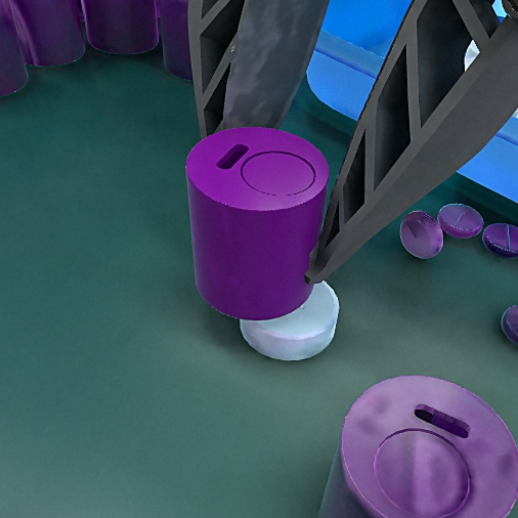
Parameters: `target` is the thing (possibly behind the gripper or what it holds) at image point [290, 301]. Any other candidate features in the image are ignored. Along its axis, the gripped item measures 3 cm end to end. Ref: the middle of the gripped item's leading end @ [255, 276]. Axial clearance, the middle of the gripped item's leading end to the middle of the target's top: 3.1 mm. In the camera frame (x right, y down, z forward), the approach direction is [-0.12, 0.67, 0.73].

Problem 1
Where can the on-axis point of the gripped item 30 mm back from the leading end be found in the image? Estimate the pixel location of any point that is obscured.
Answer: [258, 165]

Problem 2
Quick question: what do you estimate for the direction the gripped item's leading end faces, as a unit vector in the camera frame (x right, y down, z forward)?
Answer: [-0.10, 0.65, 0.75]

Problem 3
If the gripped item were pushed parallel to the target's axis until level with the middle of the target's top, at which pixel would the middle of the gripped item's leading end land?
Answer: [255, 286]

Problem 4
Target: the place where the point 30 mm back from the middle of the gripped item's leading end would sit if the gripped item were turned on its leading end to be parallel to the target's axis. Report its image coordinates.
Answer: [261, 163]

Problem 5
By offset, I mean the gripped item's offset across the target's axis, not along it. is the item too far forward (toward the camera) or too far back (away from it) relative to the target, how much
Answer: too far back, 4.0 mm

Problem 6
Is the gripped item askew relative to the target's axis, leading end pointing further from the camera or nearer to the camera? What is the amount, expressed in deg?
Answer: further, 1 degree

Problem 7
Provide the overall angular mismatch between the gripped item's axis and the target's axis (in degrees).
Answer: 2 degrees
